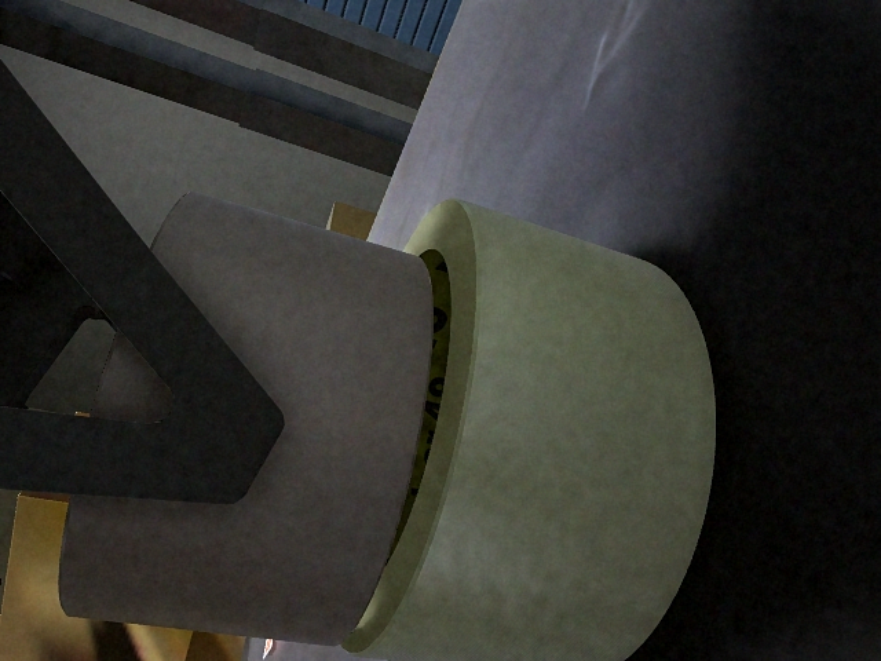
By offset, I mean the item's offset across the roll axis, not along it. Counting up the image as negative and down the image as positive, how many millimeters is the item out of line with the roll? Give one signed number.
+7 mm
